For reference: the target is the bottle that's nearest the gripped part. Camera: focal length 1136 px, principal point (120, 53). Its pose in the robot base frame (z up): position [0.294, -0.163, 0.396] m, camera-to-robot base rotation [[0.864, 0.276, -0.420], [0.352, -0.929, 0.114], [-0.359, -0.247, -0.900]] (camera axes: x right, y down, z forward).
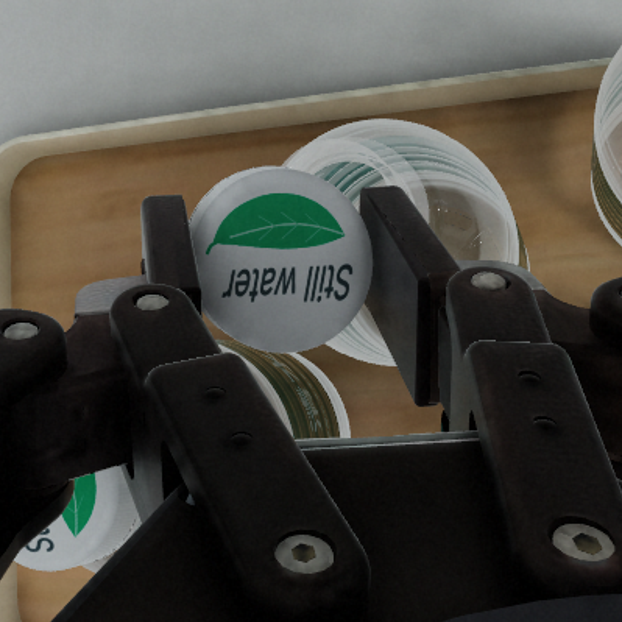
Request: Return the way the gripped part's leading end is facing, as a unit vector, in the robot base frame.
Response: [-0.39, 0.00, -0.92]
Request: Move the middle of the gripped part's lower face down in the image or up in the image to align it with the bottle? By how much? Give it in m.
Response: Up, 0.0105 m
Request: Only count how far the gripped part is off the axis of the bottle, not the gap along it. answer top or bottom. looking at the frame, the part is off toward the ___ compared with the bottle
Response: bottom
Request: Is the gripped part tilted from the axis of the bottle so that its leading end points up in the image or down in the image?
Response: Up
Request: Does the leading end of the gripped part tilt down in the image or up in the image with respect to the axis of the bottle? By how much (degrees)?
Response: Up, 8 degrees
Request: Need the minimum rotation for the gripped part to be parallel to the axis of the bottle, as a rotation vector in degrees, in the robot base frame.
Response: [0, -23, 0]
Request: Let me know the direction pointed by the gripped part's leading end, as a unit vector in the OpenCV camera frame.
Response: [0.00, 0.12, 0.99]
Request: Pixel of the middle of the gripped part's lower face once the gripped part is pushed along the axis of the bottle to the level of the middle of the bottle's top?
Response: (284, 260)
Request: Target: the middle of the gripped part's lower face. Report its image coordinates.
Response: (270, 255)
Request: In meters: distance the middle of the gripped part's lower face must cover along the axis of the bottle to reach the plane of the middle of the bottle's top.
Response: Unclear from nearly end-on: roughly 0.0050 to 0.0290 m. A side view would help.
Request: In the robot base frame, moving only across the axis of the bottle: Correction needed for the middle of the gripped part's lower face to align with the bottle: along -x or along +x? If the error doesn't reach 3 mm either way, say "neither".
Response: +x
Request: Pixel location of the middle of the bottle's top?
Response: (332, 203)
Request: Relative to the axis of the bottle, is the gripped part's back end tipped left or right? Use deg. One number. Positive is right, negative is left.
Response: 21
